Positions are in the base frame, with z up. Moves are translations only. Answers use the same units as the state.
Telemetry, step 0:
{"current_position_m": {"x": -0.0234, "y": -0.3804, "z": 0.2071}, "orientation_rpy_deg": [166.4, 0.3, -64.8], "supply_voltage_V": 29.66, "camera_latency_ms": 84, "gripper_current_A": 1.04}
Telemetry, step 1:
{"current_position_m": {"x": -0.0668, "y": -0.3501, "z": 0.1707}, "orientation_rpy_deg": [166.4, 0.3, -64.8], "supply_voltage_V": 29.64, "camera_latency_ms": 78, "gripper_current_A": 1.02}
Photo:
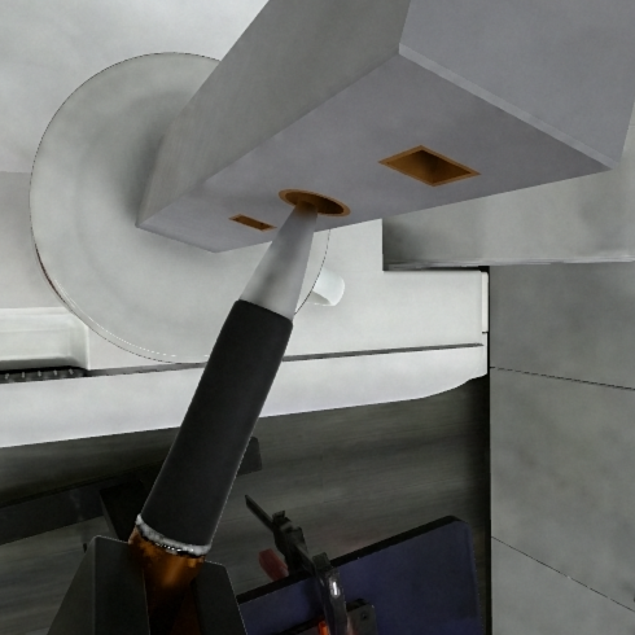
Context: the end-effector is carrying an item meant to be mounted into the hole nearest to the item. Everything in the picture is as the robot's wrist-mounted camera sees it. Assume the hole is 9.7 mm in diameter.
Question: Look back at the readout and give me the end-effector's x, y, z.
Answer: {"x": -0.0668, "y": -0.3501, "z": 0.1707}

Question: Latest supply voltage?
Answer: 29.64 V

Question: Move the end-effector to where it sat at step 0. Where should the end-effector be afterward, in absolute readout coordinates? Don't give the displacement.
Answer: {"x": -0.0234, "y": -0.3804, "z": 0.2071}
